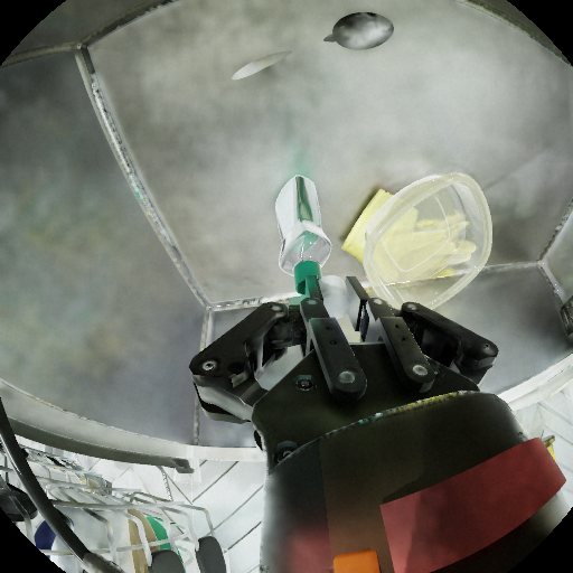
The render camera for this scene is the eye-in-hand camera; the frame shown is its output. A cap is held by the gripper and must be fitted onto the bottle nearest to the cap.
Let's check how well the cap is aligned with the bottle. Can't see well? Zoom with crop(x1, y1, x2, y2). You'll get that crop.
crop(270, 220, 390, 340)
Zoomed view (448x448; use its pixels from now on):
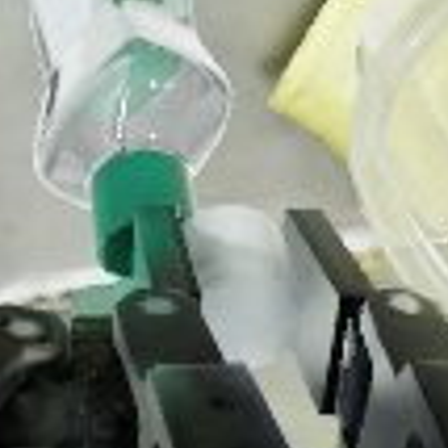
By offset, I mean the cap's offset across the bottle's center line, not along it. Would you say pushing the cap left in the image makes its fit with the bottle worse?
No
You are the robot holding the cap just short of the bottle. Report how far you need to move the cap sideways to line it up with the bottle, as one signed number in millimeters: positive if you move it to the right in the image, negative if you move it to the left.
-13.2 mm
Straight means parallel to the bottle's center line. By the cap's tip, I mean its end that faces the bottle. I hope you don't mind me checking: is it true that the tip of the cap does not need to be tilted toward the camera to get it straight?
No
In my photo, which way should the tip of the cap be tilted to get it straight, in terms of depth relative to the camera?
Toward the camera
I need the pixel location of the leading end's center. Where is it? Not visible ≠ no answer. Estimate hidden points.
(223, 256)
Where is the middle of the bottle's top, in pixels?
(150, 250)
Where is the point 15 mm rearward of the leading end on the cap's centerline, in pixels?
(237, 312)
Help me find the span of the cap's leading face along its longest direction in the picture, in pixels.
125 px
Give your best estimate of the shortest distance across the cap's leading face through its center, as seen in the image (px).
95 px
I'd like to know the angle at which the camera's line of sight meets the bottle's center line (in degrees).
53 degrees
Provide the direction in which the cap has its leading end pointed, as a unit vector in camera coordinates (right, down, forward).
[-0.03, -0.63, 0.78]
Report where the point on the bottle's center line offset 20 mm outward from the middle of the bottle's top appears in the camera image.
(163, 340)
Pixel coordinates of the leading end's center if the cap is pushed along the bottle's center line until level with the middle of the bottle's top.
(219, 235)
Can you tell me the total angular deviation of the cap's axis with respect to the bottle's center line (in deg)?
13 degrees
